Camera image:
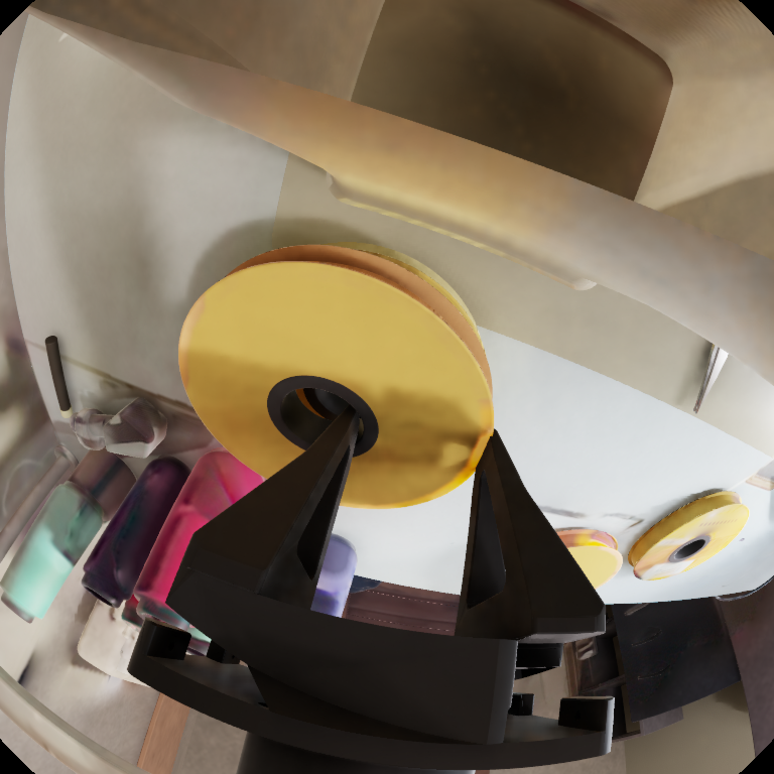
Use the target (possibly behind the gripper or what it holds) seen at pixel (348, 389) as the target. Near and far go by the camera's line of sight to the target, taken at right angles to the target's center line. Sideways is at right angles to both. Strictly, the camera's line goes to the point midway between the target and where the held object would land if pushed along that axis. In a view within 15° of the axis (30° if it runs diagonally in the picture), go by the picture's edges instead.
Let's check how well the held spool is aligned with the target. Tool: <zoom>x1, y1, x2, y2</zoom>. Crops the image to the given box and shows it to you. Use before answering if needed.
<zoom>120, 80, 570, 530</zoom>
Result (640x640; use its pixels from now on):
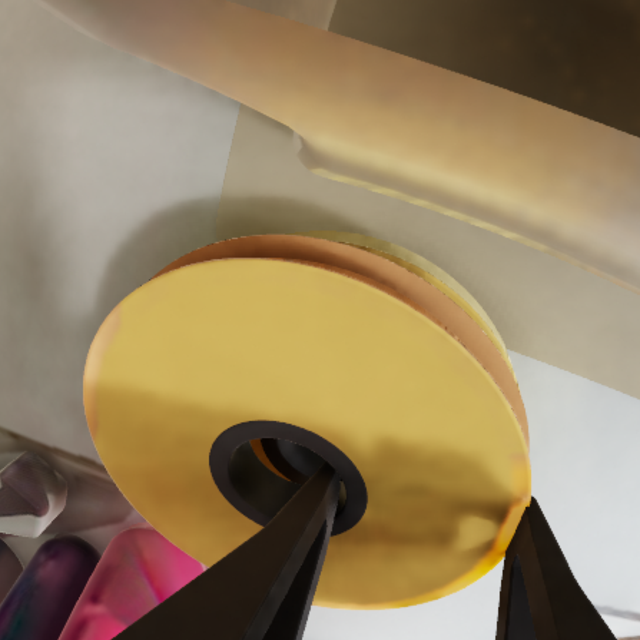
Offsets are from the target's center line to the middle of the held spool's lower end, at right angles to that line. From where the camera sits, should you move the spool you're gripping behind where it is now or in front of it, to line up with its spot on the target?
Behind
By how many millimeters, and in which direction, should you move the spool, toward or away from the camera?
5.8 mm away from the camera
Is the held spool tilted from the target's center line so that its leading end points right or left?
right
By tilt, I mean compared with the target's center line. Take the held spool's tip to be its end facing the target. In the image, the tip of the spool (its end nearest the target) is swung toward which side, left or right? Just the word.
right
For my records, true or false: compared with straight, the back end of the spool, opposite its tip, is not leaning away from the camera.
False
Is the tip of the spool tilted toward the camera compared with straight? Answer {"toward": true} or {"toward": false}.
{"toward": true}
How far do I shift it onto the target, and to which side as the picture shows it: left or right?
5.2 mm to the right
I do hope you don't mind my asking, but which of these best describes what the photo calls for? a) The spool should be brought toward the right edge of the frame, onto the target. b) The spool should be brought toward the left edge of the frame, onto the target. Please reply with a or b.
a
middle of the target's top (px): [324, 440]
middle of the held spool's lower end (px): [303, 446]
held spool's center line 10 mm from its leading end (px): [292, 471]
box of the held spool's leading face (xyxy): [114, 234, 528, 573]
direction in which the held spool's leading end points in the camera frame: [0.18, -0.65, 0.74]
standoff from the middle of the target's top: 14.0 mm
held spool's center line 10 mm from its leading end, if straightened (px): [294, 468]
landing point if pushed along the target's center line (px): [313, 419]
